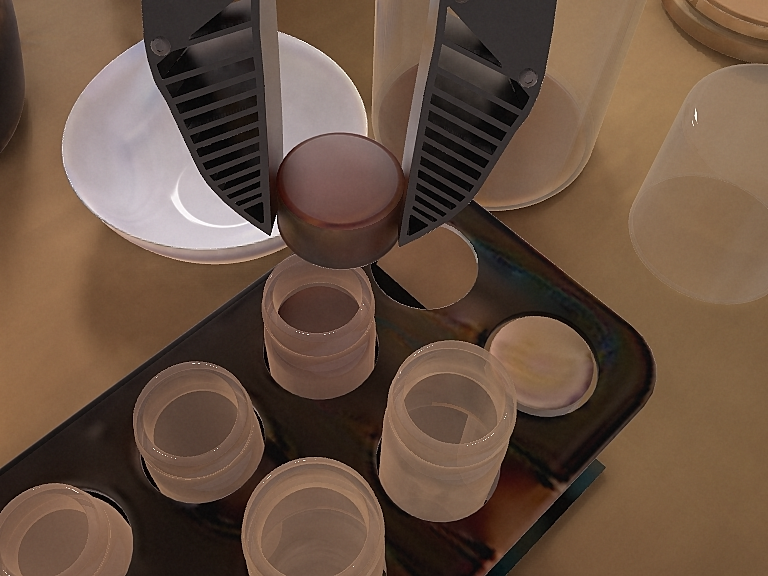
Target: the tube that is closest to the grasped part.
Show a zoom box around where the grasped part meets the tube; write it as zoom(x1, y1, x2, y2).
zoom(130, 90, 500, 460)
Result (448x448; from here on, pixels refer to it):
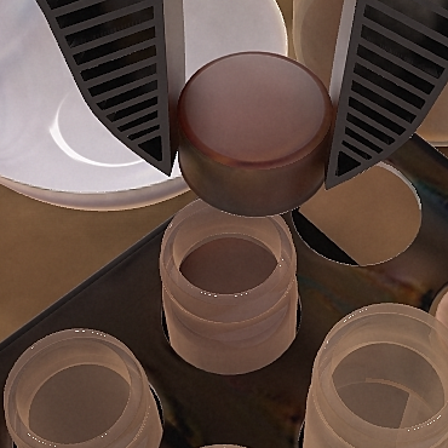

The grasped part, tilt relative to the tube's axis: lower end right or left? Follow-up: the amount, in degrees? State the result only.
Left, 1 degree

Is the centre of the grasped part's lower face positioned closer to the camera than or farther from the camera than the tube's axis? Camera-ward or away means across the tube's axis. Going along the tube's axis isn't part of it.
Farther

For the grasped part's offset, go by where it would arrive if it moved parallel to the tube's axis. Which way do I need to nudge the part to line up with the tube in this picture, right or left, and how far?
Left, 6.2 mm

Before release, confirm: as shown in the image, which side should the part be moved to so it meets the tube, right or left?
Left

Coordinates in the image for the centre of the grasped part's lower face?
(255, 155)

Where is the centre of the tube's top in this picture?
(227, 244)

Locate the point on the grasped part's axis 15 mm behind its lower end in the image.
(255, 106)

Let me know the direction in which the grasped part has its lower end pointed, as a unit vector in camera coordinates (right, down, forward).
[-0.05, 0.54, 0.84]

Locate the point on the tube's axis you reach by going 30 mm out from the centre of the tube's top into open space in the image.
(221, 152)

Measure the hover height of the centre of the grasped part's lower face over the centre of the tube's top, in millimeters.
6.0 mm

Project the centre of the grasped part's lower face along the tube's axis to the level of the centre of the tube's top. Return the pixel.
(255, 172)

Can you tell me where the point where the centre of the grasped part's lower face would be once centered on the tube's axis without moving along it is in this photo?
(226, 228)
